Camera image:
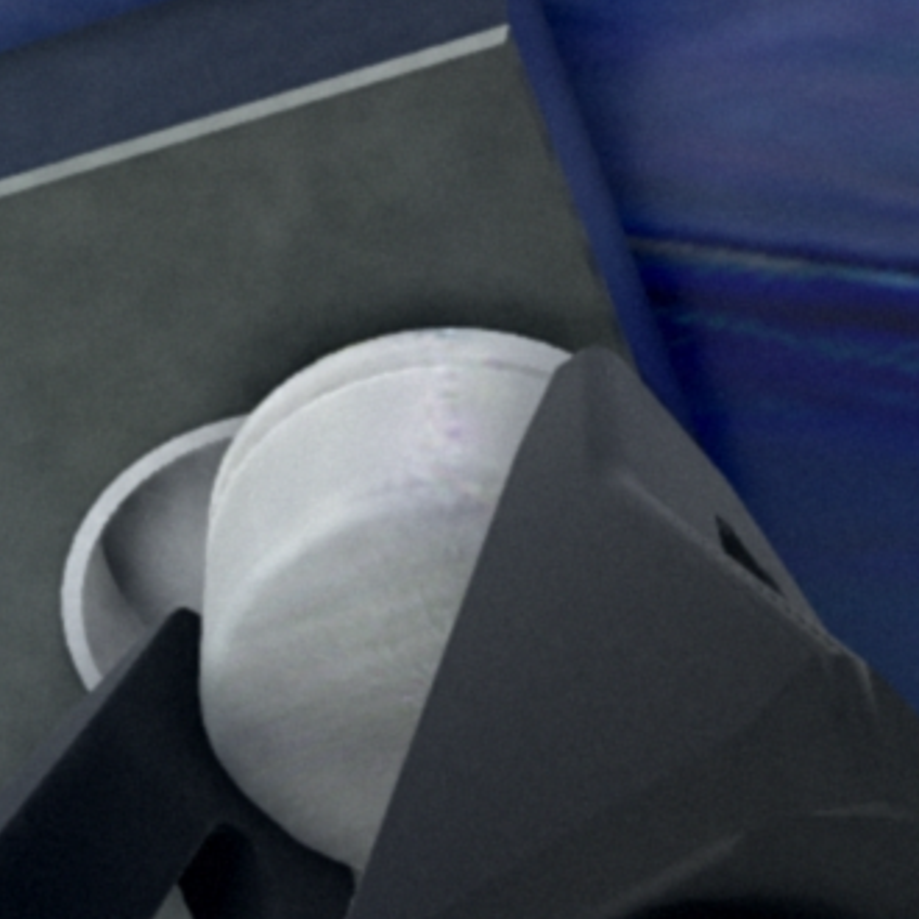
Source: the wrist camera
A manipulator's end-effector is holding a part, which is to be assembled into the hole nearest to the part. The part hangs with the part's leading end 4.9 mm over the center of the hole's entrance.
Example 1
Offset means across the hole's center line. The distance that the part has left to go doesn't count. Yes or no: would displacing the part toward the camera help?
No
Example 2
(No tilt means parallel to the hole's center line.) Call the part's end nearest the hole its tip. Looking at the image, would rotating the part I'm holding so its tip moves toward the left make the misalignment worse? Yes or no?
Yes
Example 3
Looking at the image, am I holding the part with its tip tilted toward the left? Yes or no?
Yes
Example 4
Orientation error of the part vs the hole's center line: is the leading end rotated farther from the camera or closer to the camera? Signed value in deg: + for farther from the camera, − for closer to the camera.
0
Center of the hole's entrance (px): (310, 615)
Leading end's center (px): (447, 527)
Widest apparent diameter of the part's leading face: 475 px
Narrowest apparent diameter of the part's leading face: 380 px
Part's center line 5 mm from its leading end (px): (450, 578)
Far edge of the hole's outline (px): (307, 789)
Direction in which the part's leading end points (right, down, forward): [-0.01, -0.43, 0.90]
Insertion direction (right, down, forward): [0.02, -0.43, 0.90]
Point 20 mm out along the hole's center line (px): (295, 834)
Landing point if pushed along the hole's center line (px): (446, 480)
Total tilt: 2°
